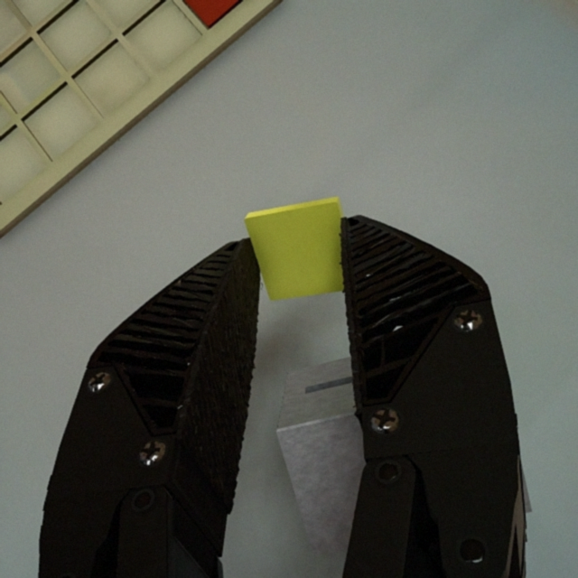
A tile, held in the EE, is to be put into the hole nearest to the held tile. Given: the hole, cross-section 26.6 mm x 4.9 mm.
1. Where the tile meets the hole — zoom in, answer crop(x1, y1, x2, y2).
crop(190, 200, 450, 460)
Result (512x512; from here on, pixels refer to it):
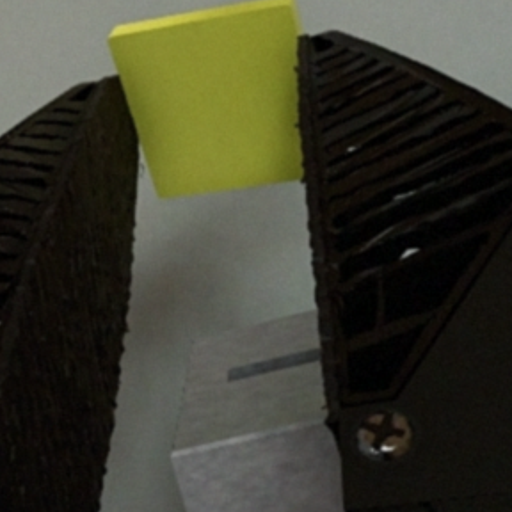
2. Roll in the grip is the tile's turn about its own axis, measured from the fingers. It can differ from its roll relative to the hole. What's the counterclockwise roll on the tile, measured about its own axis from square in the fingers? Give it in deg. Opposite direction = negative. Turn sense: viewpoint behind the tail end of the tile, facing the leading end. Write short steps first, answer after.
Across its leading end, its midline runs from (161, 193) to (333, 168)
Square in the fingers, that would run from (159, 197) to (334, 164)
So it's rolled about 5° clockwise
Answer: -5
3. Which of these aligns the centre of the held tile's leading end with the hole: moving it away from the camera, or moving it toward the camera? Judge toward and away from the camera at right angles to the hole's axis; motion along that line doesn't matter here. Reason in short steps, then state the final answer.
Leading end at (245, 181), hole at (318, 354)
Gap along the axis ≈ 26.5 mm
Pushed straight in, it lands at (293, 354)
Its miss has a component of 6.5 px away from the camera
Scale that way ≈ 2.49 px/mm
Offset = 6.5 / 2.49 = 2.6 mm
Answer: toward
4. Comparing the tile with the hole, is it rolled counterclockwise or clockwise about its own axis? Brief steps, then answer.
Across its leading end, its midline runs from (161, 193) to (333, 168)
Matched to the hole, that would run from (158, 202) to (333, 159)
So it's rolled about 12° clockwise
Answer: clockwise
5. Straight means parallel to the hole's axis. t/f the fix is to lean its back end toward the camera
false
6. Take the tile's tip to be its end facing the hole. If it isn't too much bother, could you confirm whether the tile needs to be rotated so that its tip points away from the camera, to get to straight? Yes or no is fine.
No
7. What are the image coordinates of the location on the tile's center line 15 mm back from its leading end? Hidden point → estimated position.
(218, 85)
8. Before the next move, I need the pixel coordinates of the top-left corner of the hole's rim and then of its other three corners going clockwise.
(228, 369), (408, 326), (412, 338), (227, 382)
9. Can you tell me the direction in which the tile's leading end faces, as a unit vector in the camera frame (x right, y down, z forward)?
[0.26, 0.86, 0.44]
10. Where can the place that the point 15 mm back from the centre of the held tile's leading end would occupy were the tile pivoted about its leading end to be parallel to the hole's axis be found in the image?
(217, 78)
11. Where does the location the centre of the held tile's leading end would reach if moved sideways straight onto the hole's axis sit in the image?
(270, 178)
